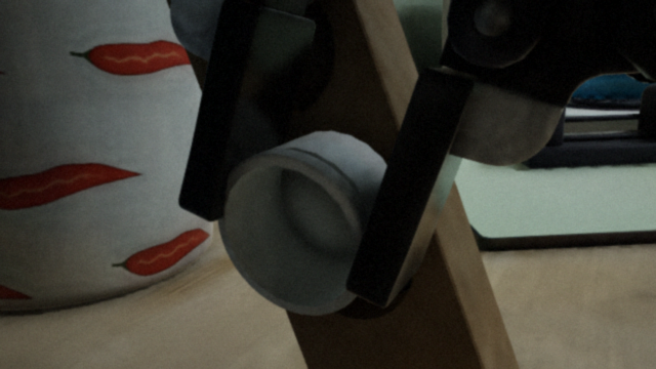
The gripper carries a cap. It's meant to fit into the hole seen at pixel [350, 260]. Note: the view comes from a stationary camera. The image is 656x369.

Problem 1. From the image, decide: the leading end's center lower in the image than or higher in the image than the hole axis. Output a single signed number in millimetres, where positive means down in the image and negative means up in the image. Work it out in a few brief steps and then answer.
Leading end at x=339, y=196, hole at x=350, y=260
Gap along the axis ≈ 14.5 mm
Pushed straight in, it lands at x=365, y=179
Its miss has a component of 82.3 px up in the image
Scale that way ≈ 4.15 px/mm
Offset = 82.3 / 4.15 = 19.8 mm
Answer: -19.8
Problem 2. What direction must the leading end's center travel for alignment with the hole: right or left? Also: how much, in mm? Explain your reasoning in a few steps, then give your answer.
Leading end at x=339, y=196, hole at x=350, y=260
Gap along the axis ≈ 14.5 mm
Pushed straight in, it lands at x=365, y=179
Its miss has a component of 13.4 px right
Scale that way ≈ 4.12 px/mm
Offset = 13.4 / 4.12 = 3.3 mm
Answer: Left, 3.3 mm
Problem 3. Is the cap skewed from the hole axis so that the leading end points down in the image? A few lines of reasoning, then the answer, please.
Leading end at x=339, y=196
10 mm back along its center line: x=315, y=216
If it were straight, that would be at x=317, y=210
The difference has a component of 6.5 px down in the image
At about 5.19 px/mm, that's 6.5 / 5.19 = 1.3 mm
Its rear end leans asin(1.3 / 10) = 7° that way, so its leading end points up in the image
Answer: No
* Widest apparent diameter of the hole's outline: 130 px
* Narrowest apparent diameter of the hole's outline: 110 px
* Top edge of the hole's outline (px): x=351, y=198
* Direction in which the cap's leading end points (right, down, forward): [0.47, -0.35, 0.81]
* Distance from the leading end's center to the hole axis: 20.1 mm
